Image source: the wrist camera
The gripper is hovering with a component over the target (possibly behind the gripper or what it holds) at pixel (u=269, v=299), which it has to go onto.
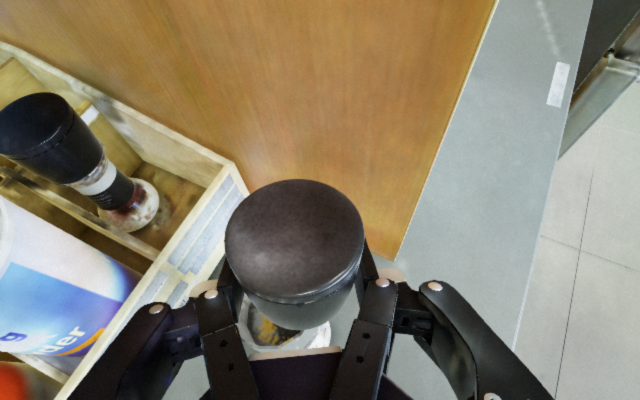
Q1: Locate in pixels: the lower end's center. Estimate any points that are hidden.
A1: (301, 281)
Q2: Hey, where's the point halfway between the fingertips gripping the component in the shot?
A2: (299, 246)
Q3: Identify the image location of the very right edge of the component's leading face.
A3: (349, 281)
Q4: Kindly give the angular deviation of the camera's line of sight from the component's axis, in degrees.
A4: 25.6
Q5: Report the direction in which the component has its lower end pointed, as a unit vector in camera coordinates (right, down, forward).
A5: [0.02, 0.62, 0.78]
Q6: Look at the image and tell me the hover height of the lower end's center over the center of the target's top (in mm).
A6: 7
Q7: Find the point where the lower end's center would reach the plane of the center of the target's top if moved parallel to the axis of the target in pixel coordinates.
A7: (302, 285)
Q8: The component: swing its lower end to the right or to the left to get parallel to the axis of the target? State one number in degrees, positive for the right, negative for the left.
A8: 2.6
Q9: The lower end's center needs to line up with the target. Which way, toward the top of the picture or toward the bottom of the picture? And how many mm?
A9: 8 mm down
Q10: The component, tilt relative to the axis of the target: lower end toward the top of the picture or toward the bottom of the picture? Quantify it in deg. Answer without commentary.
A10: 10.3° down
